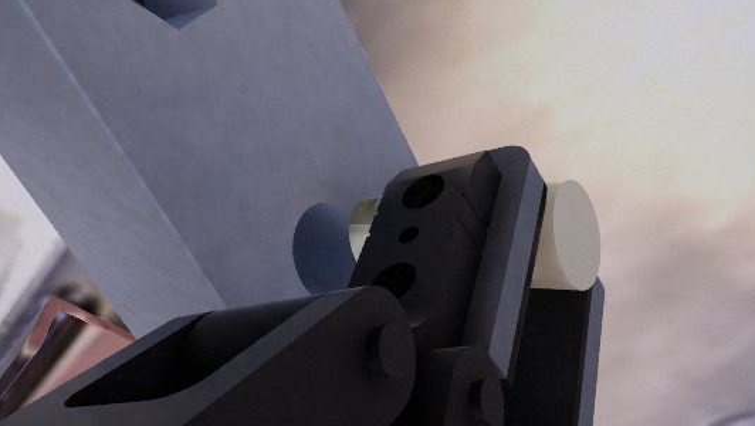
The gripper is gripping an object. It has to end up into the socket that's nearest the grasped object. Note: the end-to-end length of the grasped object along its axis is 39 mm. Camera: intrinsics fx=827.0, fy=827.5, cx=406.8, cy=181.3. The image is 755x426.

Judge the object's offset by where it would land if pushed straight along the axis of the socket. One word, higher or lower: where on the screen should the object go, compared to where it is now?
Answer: lower
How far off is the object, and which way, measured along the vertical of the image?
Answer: 3 mm toward the top
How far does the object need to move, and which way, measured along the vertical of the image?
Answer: 3 mm toward the bottom
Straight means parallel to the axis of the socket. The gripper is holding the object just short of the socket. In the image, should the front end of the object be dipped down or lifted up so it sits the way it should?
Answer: up
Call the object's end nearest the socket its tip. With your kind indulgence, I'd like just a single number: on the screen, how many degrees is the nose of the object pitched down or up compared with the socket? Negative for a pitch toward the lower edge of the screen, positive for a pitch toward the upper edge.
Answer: -4°
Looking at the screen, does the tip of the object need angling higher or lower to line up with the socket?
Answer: Higher
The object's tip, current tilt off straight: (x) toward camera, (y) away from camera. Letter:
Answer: x
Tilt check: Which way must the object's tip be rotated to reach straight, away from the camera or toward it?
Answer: The tip must be rotated 7° away from the camera.
